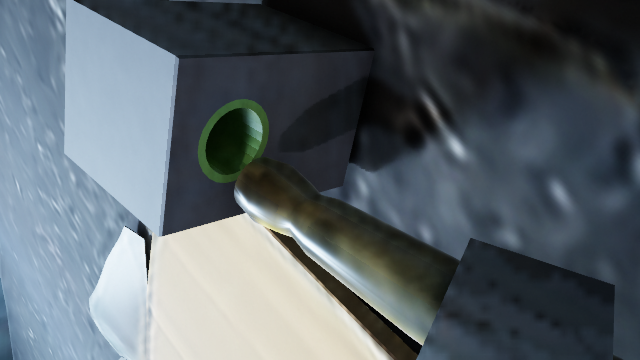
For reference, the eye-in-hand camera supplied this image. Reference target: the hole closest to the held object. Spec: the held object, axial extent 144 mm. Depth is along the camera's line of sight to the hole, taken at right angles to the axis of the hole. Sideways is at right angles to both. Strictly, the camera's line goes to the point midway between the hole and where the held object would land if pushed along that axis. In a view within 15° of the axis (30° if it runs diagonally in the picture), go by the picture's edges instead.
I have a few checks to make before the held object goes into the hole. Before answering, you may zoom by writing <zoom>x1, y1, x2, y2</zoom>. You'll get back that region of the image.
<zoom>140, 30, 470, 360</zoom>
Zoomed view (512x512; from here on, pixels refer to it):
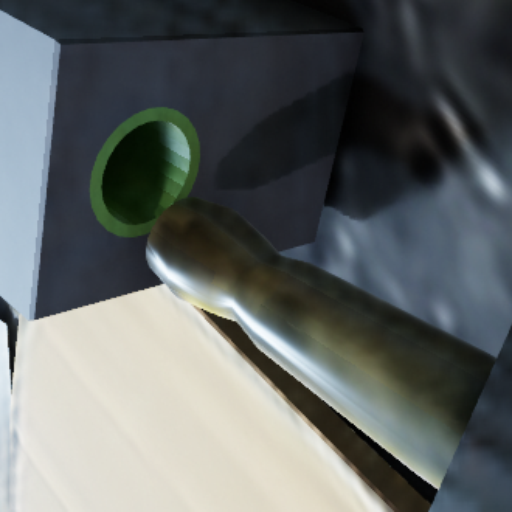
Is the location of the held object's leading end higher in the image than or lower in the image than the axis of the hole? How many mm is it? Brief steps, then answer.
Leading end at [166, 228], hole at [147, 173]
Gap along the axis ≈ 4.1 mm
Pushed straight in, it lands at [144, 212]
Its miss has a component of 34.5 px down in the image
Scale that way ≈ 9.13 px/mm
Offset = 34.5 / 9.13 = 3.8 mm
Answer: 3.8 mm lower
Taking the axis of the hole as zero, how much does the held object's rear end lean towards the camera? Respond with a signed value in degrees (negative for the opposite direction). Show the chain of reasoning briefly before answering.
Leading end at [166, 228]
30 mm back along its center line: [385, 373]
If it were straight, that would be at [376, 368]
The difference has a component of 10.0 px farther from the camera
At about 4.85 px/mm, that's 10.0 / 4.85 = 2.1 mm
Its rear end leans asin(2.1 / 30) = 4° that way, so its leading end points closer to the camera
Answer: -4
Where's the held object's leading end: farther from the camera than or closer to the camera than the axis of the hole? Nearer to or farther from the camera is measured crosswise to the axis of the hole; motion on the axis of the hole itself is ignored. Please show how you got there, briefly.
Leading end at [166, 228], hole at [147, 173]
Gap along the axis ≈ 4.1 mm
Pushed straight in, it lands at [144, 212]
Its miss has a component of 18.5 px farther from the camera
Scale that way ≈ 6.36 px/mm
Offset = 18.5 / 6.36 = 2.9 mm
Answer: Farther
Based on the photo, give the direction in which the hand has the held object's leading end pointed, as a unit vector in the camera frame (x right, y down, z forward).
[-0.73, -0.44, 0.52]
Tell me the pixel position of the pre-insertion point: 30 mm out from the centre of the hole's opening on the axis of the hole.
[352, 303]
